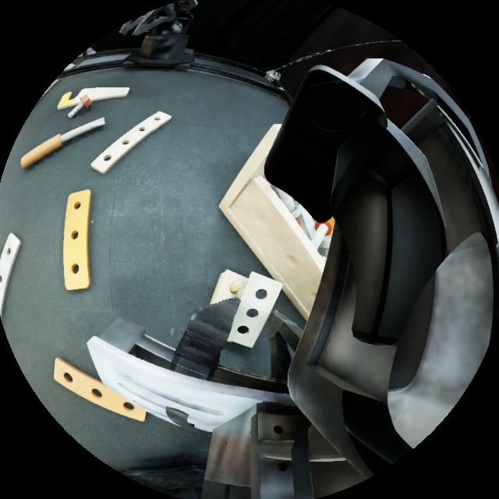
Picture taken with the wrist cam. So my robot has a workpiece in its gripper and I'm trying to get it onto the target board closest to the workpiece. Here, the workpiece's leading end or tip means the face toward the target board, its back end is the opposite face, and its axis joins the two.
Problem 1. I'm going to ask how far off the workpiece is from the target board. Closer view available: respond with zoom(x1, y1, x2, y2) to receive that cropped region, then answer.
zoom(170, 220, 320, 370)
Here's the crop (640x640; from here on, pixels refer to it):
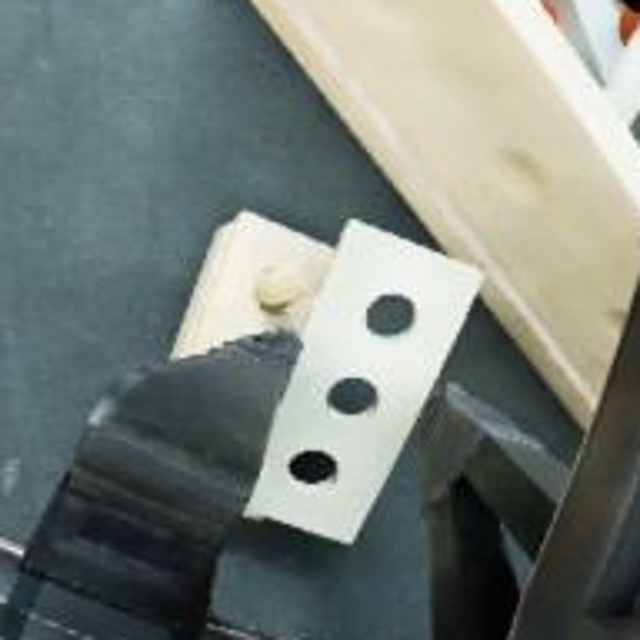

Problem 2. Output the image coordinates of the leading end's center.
(349, 391)

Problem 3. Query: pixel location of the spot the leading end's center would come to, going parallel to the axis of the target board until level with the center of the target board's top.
(310, 388)

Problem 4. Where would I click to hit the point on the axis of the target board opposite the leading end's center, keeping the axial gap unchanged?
(285, 369)

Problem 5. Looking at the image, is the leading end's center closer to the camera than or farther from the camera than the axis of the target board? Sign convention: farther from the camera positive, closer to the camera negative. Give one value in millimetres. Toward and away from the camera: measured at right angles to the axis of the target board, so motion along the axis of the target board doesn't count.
15.2

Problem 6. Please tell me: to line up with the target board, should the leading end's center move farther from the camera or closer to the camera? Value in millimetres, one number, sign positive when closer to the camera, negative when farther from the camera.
15.2

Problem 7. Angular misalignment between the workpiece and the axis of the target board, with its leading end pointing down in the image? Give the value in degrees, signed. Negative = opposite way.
-23.3

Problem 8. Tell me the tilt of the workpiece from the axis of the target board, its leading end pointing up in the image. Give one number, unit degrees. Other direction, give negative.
23.3

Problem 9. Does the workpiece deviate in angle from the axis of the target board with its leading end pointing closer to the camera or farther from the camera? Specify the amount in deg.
21.5 degrees farther

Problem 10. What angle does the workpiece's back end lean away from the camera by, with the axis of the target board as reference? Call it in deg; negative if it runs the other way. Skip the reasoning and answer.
-21.5

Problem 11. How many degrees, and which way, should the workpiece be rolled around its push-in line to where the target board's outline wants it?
1.7° clockwise.

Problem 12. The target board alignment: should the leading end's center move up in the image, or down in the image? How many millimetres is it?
4.0 mm up

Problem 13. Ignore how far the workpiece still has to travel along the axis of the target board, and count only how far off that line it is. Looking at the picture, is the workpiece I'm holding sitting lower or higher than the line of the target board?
lower

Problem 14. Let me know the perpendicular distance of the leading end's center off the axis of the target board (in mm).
15.7
